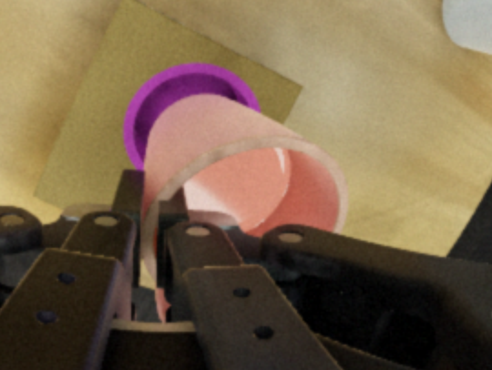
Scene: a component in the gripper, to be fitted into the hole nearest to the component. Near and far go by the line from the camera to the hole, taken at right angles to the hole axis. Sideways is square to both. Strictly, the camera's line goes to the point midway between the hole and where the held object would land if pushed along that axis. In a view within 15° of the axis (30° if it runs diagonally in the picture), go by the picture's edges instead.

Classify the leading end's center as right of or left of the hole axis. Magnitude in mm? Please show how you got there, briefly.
Leading end at (201, 144), hole at (194, 132)
Gap along the axis ≈ 15.8 mm
Pushed straight in, it lands at (195, 131)
Its miss has a component of 1.2 px right
Scale that way ≈ 2.1 px/mm
Offset = 1.2 / 2.1 = 0.6 mm
Final answer: 0.6 mm right
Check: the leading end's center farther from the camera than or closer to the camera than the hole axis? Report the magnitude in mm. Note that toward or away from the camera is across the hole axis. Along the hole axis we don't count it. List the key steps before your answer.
Leading end at (201, 144), hole at (194, 132)
Gap along the axis ≈ 15.8 mm
Pushed straight in, it lands at (195, 131)
Its miss has a component of 0.4 px closer to the camera
Scale that way ≈ 1.93 px/mm
Offset = 0.4 / 1.93 = 0.2 mm
Final answer: 0.2 mm closer
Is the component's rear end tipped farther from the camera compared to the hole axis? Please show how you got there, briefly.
Leading end at (201, 144)
50 mm back along its center line: (236, 206)
If it were straight, that would be at (229, 202)
The difference has a component of 6.5 px farther from the camera
At about 2.5 px/mm, that's 6.5 / 2.5 = 2.6 mm
Its rear end leans asin(2.6 / 50) = 3° that way, so its leading end points closer to the camera
Final answer: yes
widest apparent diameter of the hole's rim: 121 px
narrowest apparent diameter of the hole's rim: 111 px
